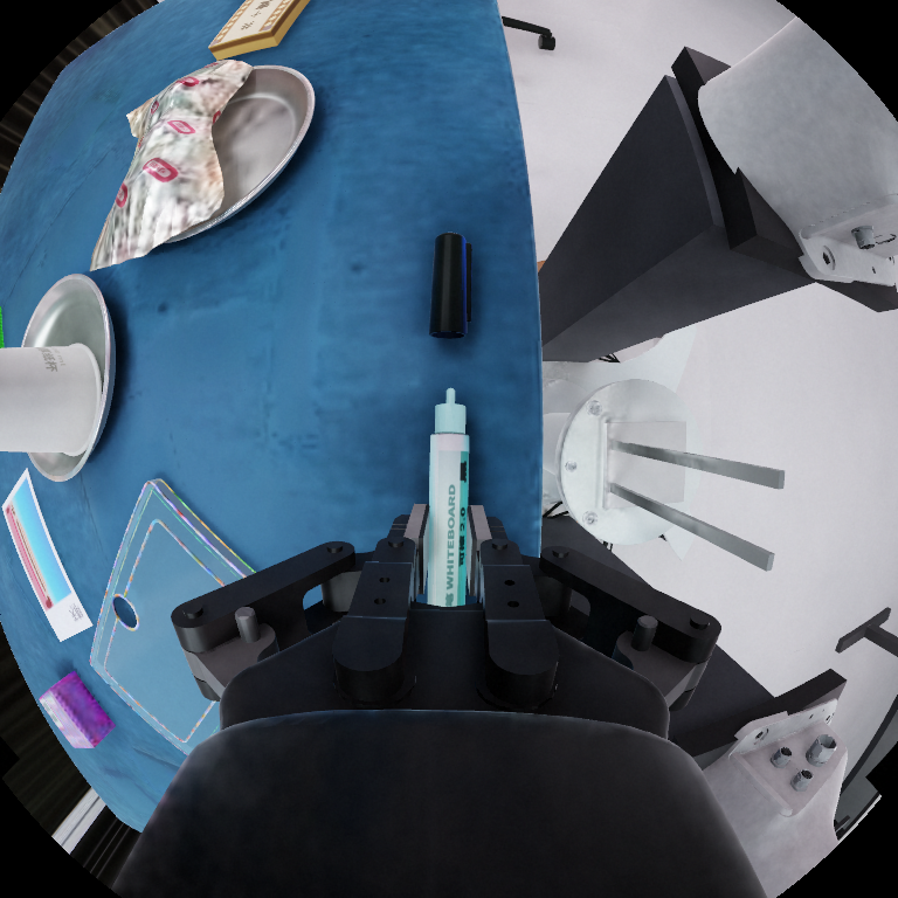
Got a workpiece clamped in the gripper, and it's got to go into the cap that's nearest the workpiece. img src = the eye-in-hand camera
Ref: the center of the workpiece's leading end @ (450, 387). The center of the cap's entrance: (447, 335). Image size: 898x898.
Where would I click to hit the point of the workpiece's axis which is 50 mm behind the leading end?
(448, 508)
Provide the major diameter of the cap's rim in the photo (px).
32 px
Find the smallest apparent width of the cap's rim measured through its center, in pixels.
7 px
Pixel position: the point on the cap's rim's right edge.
(464, 335)
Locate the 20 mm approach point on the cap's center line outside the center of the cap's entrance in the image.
(446, 381)
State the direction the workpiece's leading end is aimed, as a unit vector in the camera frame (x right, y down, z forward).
[0.02, -1.00, 0.06]
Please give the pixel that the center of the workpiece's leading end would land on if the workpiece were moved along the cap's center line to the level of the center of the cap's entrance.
(452, 334)
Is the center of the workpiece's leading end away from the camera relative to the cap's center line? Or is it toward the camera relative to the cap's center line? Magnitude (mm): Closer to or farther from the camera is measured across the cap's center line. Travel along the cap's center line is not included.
Can't tell exactly from this view: probably between 3 mm toward and 7 mm away. I'd look again from closer, or from another side.
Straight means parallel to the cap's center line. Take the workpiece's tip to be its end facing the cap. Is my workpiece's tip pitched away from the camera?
Yes.
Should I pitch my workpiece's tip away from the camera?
No.
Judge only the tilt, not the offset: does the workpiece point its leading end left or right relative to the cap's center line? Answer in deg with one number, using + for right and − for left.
0
